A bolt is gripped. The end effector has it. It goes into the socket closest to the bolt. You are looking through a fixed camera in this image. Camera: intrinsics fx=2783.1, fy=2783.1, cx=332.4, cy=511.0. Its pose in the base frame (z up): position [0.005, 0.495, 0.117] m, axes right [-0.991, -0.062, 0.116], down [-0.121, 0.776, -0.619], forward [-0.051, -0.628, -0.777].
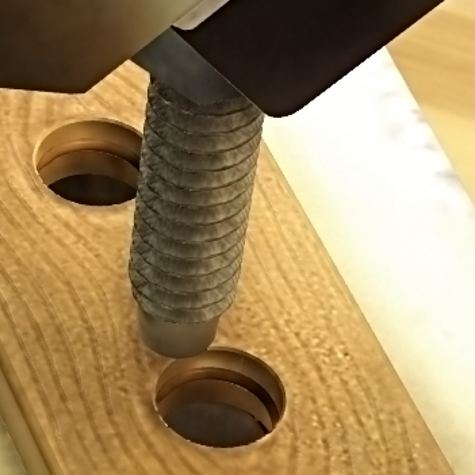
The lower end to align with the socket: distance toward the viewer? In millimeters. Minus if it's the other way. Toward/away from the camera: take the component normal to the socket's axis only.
3.5
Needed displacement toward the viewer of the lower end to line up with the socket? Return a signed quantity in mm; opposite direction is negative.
3.5
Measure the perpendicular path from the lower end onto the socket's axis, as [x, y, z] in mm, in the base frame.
[-5.3, 3.5, 0.0]
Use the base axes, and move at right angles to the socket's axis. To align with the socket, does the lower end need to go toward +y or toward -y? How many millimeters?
3.5 mm +y
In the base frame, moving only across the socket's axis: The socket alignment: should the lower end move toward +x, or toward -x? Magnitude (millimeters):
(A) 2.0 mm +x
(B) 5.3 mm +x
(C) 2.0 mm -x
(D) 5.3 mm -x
D
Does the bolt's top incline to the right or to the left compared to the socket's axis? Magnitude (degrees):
1° right
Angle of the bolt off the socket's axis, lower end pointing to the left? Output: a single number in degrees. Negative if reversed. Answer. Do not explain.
1
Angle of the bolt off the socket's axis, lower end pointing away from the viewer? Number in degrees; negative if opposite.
0
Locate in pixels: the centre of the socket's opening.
(219, 396)
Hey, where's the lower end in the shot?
(175, 331)
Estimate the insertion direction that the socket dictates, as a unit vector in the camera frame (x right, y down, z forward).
[-0.12, 0.62, 0.78]
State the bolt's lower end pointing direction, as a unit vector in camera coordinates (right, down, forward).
[-0.13, 0.61, 0.78]
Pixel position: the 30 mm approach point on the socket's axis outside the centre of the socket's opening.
(245, 194)
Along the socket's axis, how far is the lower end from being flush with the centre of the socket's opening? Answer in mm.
5.4 mm
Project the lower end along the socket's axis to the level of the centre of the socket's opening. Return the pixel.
(172, 365)
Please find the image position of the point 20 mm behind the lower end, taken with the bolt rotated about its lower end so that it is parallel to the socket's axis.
(190, 195)
